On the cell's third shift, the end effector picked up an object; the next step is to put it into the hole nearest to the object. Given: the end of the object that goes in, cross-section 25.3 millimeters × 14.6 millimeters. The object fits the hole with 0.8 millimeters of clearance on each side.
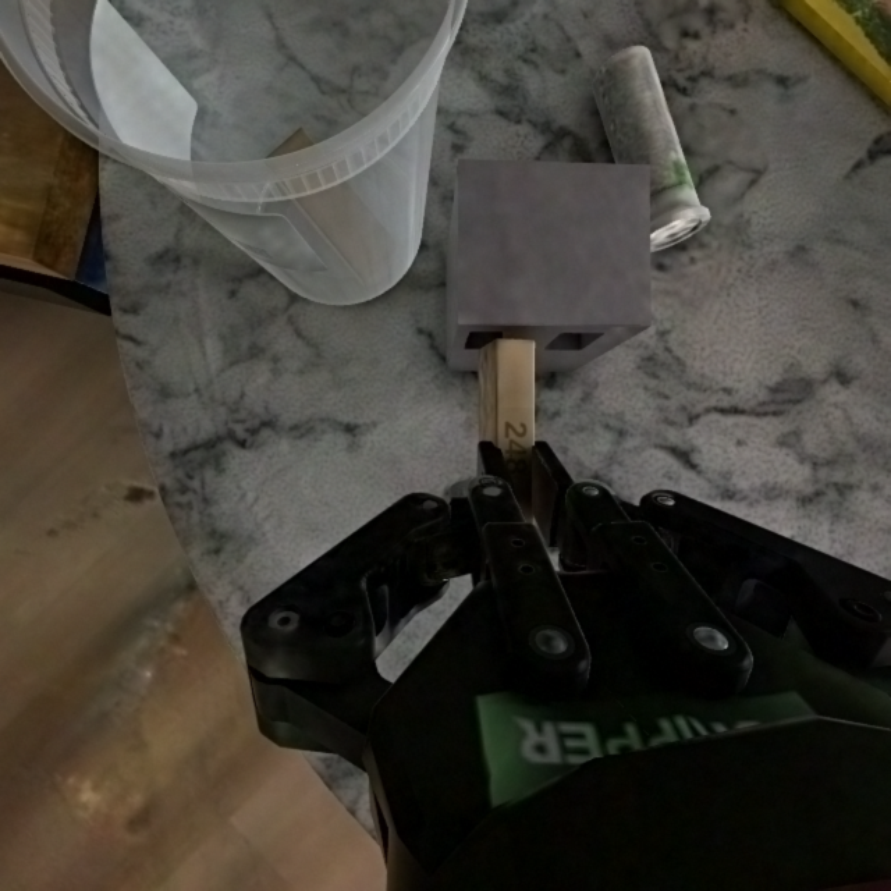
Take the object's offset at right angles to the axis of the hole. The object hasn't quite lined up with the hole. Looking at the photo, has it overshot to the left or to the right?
It has overshot to the right.

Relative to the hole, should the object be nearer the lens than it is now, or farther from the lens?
Farther

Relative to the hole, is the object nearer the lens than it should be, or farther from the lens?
Nearer

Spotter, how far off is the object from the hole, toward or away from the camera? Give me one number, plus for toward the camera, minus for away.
+7.4 mm

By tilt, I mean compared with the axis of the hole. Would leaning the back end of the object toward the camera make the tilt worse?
No
